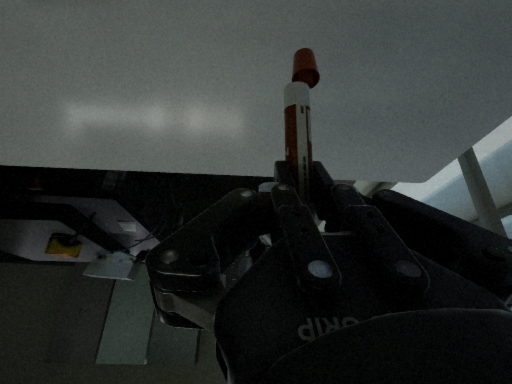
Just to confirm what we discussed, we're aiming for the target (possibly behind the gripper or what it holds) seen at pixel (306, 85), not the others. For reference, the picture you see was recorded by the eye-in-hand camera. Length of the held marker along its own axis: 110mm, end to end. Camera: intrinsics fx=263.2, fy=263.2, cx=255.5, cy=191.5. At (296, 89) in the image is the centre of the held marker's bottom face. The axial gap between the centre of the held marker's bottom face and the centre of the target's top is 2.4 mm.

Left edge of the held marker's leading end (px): (283, 91)
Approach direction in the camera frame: [0.02, -0.90, 0.44]
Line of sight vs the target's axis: 42°
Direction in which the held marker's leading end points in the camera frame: [0.01, -0.96, 0.26]
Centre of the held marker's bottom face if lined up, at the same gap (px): (306, 87)
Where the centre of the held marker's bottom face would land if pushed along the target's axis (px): (296, 86)
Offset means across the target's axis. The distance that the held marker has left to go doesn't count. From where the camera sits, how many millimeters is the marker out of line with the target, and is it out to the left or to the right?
6.8 mm, to the left
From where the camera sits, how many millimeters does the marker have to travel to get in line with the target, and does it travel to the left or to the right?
6.8 mm, to the right
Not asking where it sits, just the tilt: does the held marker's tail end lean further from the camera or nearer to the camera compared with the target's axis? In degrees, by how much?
Further, 11°
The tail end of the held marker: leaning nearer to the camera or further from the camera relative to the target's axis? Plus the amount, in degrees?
Further, 11°
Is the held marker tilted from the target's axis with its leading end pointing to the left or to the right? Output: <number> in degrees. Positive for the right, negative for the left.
1
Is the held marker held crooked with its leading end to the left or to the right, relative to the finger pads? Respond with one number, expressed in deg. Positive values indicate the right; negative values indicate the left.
2
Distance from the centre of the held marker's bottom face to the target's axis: 6.8 mm
